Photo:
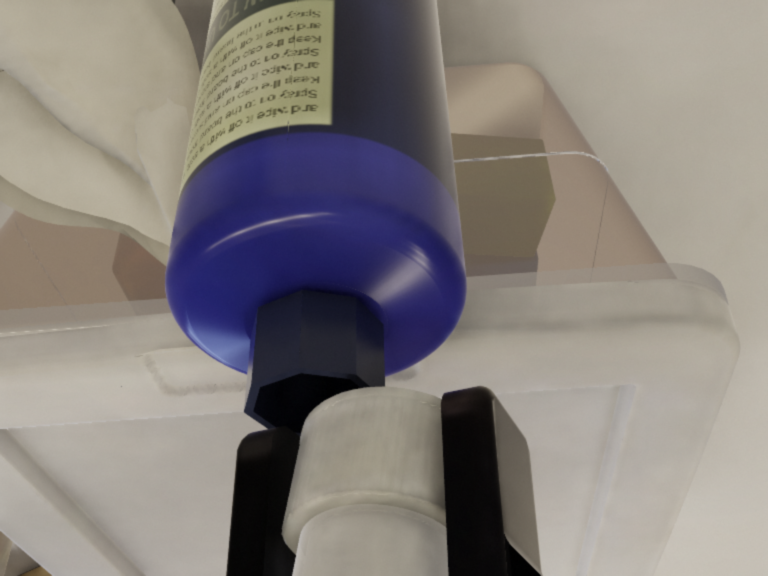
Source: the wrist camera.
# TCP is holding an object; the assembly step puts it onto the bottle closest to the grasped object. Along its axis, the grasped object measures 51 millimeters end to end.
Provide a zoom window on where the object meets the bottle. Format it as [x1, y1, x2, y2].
[180, 126, 630, 576]
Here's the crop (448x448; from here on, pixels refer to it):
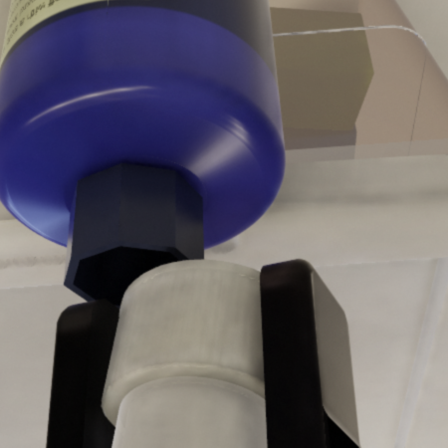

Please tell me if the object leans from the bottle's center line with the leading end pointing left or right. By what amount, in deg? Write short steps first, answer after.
Leading end at [212, 319]
10 mm back along its center line: [205, 376]
If it were straight, that would be at [214, 382]
The difference has a component of 9.3 px left
At about 7.01 px/mm, that's 9.3 / 7.01 = 1.3 mm
Its back end leans asin(1.3 / 10) = 7° that way, so its leading end points right
So: 7° right

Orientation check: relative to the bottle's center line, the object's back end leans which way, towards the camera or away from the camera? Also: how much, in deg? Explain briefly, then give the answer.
If it were straight, the object would be seen about 63° from end-on
It's seen about 54° from end-on
Its back end leans 63 - 54 = 9° towards the camera, so its leading end points away from the camera
So: 9° towards
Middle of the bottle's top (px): [133, 279]
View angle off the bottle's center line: 60°
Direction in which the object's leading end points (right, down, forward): [0.10, -0.67, 0.73]
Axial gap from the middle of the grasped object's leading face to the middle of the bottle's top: 7.1 mm
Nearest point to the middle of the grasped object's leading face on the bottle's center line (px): [132, 320]
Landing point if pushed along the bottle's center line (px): [210, 278]
